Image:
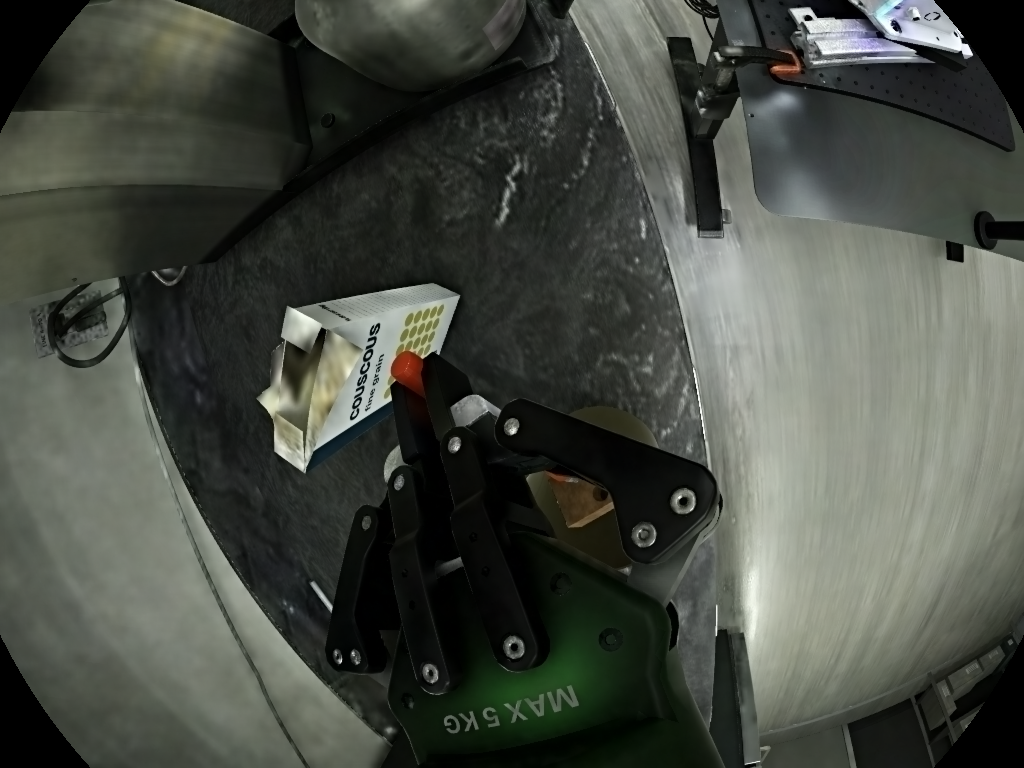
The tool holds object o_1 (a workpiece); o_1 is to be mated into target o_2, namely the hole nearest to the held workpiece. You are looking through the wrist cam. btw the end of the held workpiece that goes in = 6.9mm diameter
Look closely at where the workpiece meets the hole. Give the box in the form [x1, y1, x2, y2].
[550, 430, 650, 530]
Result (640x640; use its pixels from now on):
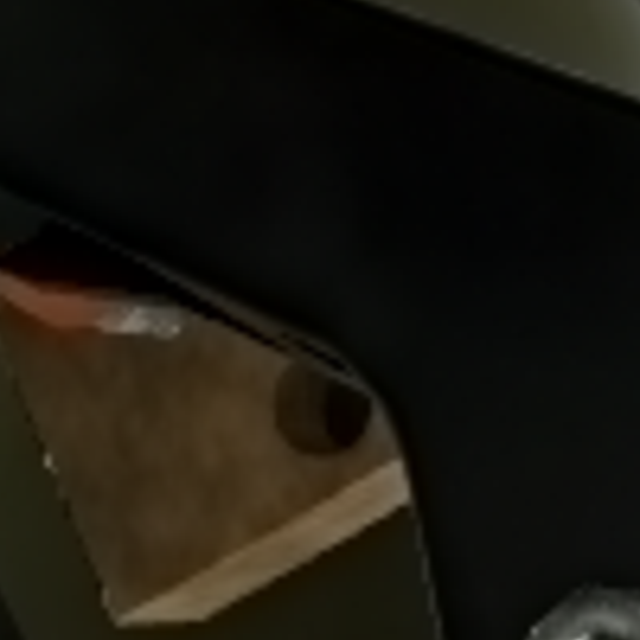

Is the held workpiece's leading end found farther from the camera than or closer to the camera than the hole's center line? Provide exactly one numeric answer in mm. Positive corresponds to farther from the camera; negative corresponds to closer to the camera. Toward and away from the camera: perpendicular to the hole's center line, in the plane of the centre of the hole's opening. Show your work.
Leading end at [184, 332], hole at [322, 402]
Gap along the axis ≈ 28.6 mm
Pushed straight in, it lands at [312, 351]
Its miss has a component of 17.9 px farther from the camera
Scale that way ≈ 8.27 px/mm
Offset = 17.9 / 8.27 = 2.2 mm
=> 2.2

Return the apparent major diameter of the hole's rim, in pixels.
112

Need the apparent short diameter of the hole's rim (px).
99

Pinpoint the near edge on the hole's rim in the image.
[372, 409]

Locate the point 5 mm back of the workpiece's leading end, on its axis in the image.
[162, 318]

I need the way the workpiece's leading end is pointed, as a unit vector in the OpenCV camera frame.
[0.55, 0.46, 0.69]

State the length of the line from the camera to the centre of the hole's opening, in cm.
27.5 cm

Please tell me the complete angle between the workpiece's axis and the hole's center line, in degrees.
11
